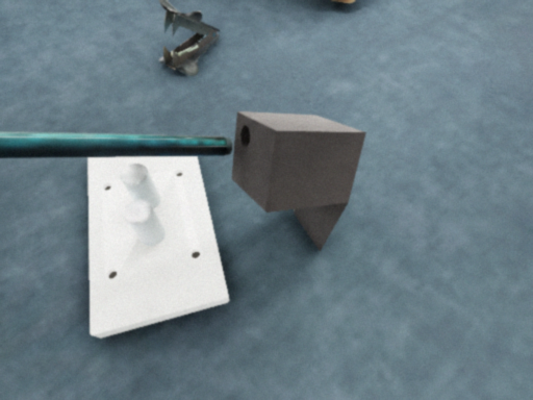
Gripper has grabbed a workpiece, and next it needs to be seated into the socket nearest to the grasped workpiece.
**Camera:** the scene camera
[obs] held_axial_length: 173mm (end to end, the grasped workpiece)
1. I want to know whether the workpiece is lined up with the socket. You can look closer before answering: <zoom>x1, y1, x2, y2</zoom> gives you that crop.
<zoom>160, 110, 290, 240</zoom>
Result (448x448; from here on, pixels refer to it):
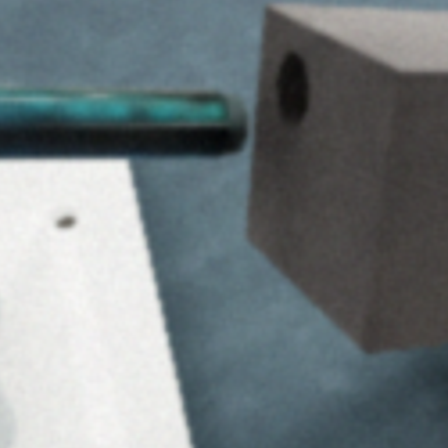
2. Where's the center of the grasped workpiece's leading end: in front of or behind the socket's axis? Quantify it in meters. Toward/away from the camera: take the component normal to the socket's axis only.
behind, 0.0068 m
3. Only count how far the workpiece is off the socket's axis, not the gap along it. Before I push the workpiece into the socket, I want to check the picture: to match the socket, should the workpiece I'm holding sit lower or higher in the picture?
higher
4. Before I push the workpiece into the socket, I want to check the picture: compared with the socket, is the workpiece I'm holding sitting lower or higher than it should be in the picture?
lower
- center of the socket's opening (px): (292, 91)
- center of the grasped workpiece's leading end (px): (241, 124)
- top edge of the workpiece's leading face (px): (240, 93)
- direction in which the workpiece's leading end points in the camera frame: [0.87, -0.08, 0.49]
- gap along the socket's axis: 0.0031 m
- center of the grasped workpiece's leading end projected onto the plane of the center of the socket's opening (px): (267, 124)
